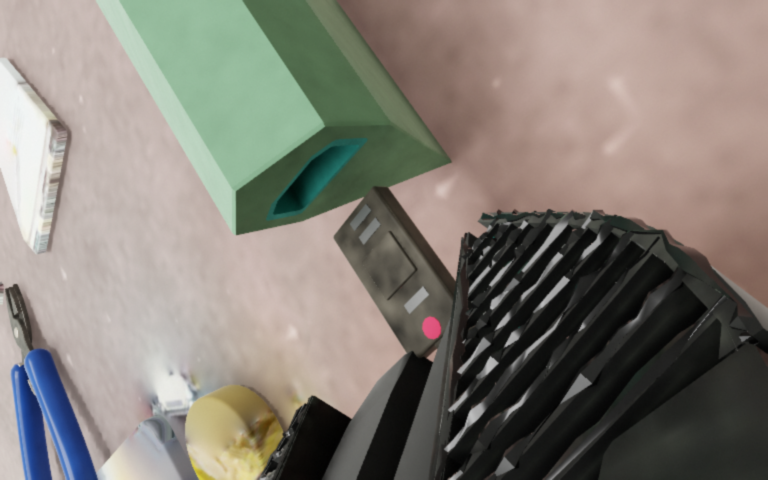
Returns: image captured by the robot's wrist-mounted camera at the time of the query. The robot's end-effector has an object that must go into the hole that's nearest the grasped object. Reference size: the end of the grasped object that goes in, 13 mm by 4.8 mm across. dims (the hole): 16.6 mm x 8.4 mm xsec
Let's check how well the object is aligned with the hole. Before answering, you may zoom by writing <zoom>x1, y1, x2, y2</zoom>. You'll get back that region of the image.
<zoom>180, 50, 500, 370</zoom>
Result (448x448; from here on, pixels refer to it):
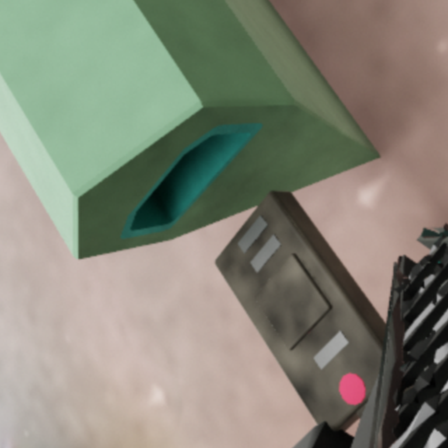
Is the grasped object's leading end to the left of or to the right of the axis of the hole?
Right
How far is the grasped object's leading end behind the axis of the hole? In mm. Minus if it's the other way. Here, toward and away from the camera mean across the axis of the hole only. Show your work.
Leading end at [250, 226], hole at [184, 183]
Gap along the axis ≈ 4.7 mm
Pushed straight in, it lands at [230, 195]
Its miss has a component of 34.4 px away from the viewer
Scale that way ≈ 3.02 px/mm
Offset = 34.4 / 3.02 = 11.4 mm
Final answer: 11.4
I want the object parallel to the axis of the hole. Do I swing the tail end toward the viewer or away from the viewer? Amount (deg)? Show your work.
If it were straight, the object would be seen about 74° from end-on
It's seen about 63° from end-on
Its tail end leans 74 - 63 = 11° toward the viewer, so its leading end points away from the viewer
Final answer: 11° away
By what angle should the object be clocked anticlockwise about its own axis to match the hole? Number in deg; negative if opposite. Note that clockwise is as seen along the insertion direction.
2
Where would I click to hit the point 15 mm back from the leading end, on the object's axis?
[316, 323]
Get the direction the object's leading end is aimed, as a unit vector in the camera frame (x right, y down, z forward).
[-0.52, -0.76, 0.39]
